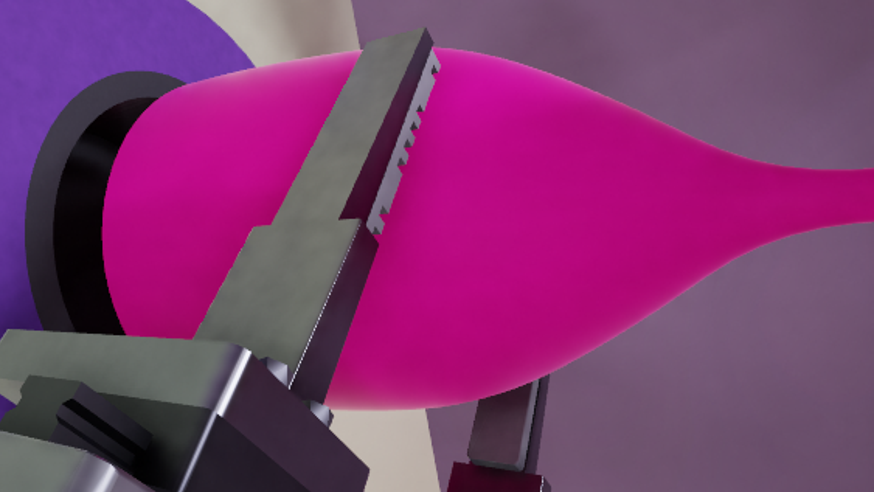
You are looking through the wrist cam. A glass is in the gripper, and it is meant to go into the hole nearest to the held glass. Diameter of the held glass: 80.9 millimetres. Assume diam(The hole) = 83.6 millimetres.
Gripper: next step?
Tilt the glass's tail end 5.0 deg up in the image and 5.0 deg away from the camera, pivoting on its leading end. Shift the glass 1 mm toward the camera. Then guide it straight in.
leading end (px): (229,238)
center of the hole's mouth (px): (182,248)
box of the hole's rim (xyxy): [53, 97, 272, 408]
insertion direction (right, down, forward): [-0.81, 0.17, 0.56]
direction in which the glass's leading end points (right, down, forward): [-0.78, 0.08, 0.63]
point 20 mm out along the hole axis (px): (240,237)
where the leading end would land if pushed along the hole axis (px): (184,246)
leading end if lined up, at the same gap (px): (226,240)
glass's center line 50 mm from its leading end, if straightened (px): (405,204)
